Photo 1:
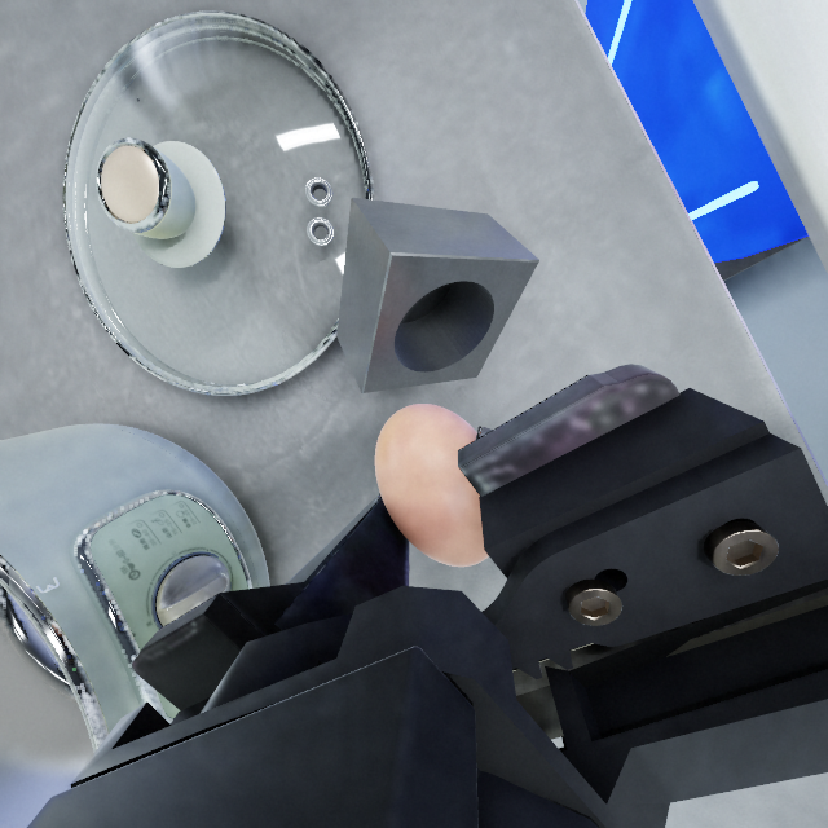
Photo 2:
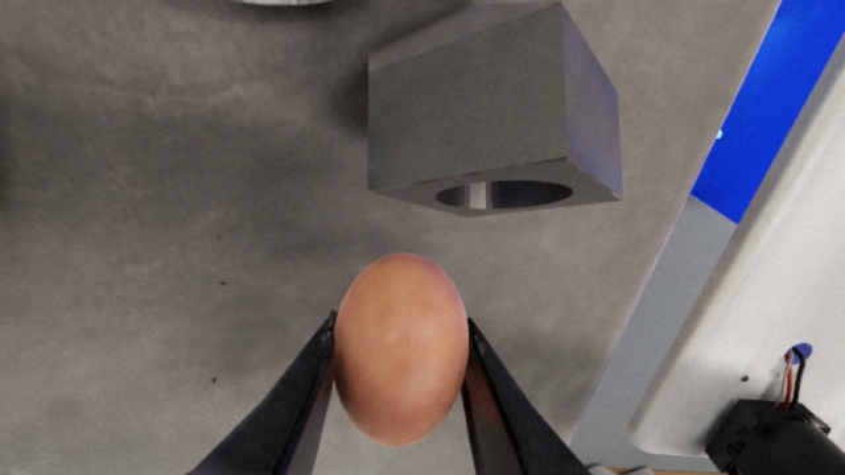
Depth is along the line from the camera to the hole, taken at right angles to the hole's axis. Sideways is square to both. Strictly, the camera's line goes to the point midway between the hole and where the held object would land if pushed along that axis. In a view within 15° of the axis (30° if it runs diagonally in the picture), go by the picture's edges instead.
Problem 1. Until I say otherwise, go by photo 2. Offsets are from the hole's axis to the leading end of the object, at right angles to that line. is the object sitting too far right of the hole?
no

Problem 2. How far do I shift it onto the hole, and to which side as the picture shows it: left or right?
30.0 mm to the right

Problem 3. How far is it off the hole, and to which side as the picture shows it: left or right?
30.0 mm to the left

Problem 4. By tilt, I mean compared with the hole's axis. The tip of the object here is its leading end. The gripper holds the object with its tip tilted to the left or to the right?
The tip is tilted to the right.

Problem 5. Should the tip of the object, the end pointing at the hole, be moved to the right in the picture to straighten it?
No

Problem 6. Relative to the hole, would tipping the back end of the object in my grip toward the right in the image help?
Yes

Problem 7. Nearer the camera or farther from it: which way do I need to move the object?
Farther from it.

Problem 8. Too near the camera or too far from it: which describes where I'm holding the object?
Too near the camera.

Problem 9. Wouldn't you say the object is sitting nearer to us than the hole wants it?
Yes

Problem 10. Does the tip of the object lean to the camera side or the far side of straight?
It leans to the camera side, by 10°.

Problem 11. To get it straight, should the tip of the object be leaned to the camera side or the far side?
Lean it 10° to the far side.
